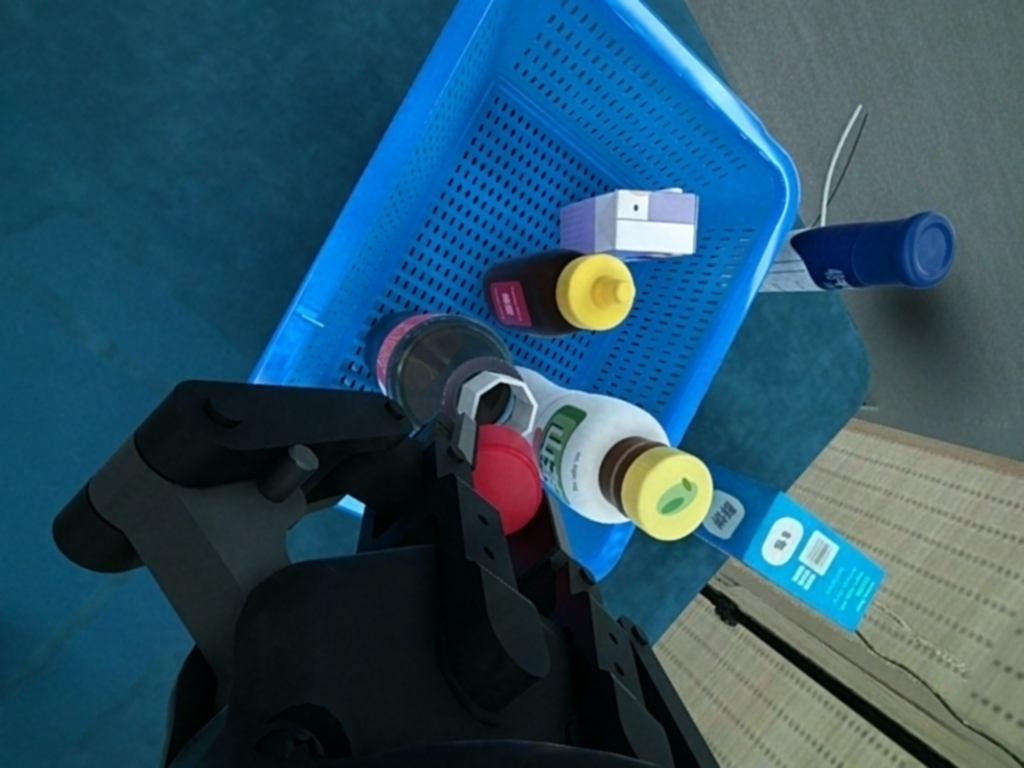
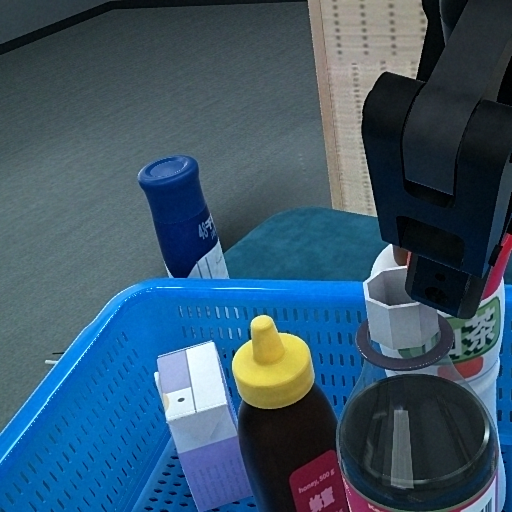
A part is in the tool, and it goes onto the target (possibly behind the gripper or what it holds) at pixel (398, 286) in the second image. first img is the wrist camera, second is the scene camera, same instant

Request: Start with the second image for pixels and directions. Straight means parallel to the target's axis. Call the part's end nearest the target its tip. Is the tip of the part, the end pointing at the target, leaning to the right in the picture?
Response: No
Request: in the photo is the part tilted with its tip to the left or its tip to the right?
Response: left
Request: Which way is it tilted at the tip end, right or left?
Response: left
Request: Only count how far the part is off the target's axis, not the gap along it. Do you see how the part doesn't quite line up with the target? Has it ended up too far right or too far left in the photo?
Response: It's ended up too far right.
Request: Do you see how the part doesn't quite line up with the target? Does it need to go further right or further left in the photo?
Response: It needs to go further left.
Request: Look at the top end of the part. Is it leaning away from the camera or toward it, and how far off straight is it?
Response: Toward the camera, 14.6 degrees
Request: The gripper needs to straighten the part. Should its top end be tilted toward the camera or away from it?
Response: away
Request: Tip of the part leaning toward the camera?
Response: No
